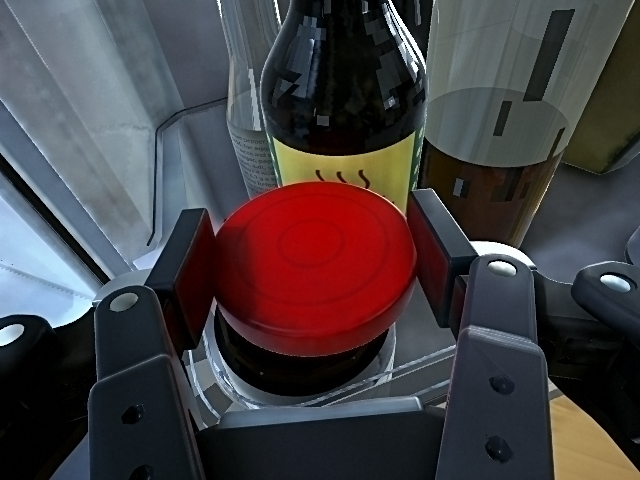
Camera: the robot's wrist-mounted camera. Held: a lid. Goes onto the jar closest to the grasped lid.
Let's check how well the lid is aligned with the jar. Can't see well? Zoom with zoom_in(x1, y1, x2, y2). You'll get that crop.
zoom_in(140, 100, 520, 480)
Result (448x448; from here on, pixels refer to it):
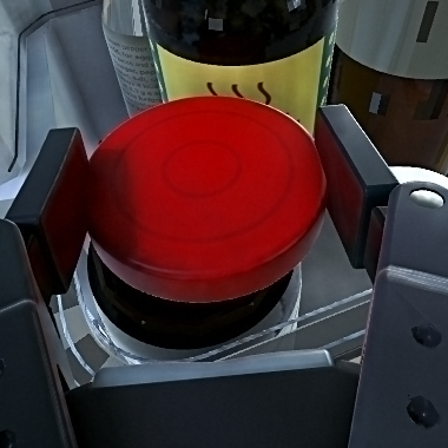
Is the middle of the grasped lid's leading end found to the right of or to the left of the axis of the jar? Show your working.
Leading end at (205, 195), jar at (187, 229)
Gap along the axis ≈ 13.5 mm
Pushed straight on, it lands at (209, 222)
Its miss has a component of 23.1 px right
Scale that way ≈ 3.4 px/mm
Offset = 23.1 / 3.4 = 6.8 mm
Answer: right
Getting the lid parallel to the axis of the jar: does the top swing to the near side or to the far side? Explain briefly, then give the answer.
If it were straight, the lid would be seen about 37° from end-on
It's seen about 41° from end-on
Its top leans 41 - 37 = 4° to the far side, so its leading end points to the near side
Answer: near side
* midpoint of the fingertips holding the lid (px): (200, 139)
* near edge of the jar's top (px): (202, 325)
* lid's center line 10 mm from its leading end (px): (202, 169)
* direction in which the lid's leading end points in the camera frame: [0.08, 0.70, 0.71]
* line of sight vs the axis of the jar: 33 degrees
